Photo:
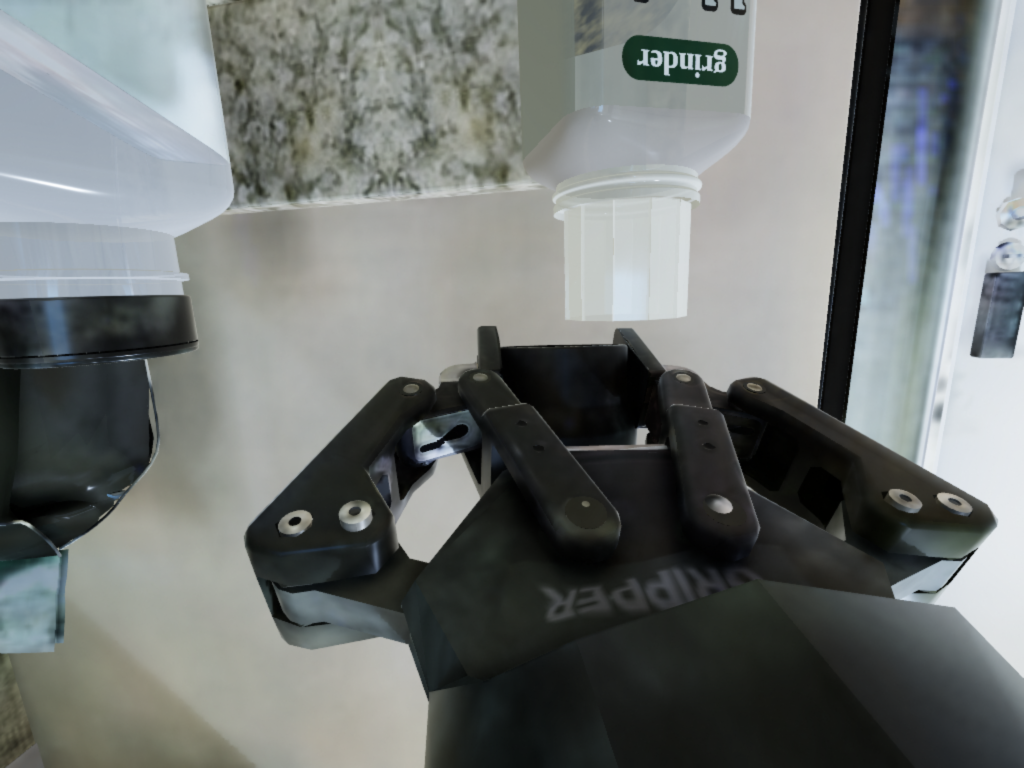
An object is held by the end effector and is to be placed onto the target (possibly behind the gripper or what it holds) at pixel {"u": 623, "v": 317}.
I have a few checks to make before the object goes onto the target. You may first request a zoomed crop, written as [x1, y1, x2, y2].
[360, 170, 810, 620]
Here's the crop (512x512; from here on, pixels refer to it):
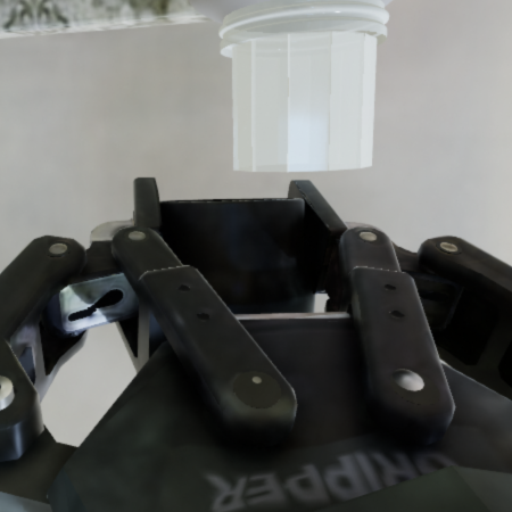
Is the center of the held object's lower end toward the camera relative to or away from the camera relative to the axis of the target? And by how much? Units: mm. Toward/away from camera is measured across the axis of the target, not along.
Can't tell exactly from this view: somewhere between 18.0 mm toward and 2.0 mm toward. A closer look or another angle would help.
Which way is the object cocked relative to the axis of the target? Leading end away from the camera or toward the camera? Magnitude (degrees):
away, 6°
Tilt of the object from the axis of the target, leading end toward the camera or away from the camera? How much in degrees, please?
away, 6°
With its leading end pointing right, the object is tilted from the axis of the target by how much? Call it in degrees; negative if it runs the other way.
-1
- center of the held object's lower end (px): (226, 199)
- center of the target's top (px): (299, 167)
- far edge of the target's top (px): (295, 163)
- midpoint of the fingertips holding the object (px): (220, 202)
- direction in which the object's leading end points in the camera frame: [-0.03, -0.99, -0.10]
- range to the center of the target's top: 16.3 cm
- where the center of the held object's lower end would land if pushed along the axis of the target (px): (226, 170)
